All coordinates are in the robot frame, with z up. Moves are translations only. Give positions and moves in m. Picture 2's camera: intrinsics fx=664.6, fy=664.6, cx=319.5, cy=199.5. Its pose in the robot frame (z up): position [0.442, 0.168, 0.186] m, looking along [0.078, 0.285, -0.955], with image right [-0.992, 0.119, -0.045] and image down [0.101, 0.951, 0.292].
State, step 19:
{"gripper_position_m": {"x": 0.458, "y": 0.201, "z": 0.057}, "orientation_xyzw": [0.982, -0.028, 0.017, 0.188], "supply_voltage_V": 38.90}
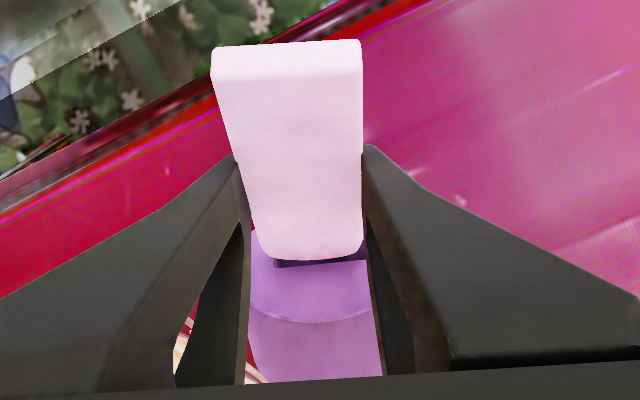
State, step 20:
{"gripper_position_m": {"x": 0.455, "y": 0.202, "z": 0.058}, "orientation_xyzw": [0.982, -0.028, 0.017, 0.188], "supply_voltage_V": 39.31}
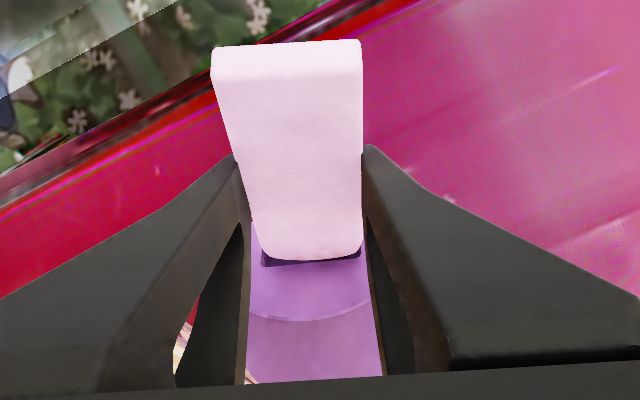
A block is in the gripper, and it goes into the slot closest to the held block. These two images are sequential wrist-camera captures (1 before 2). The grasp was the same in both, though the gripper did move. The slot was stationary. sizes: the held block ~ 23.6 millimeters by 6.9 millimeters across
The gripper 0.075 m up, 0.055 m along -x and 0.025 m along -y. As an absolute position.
{"x": 0.400, "y": 0.177, "z": 0.133}
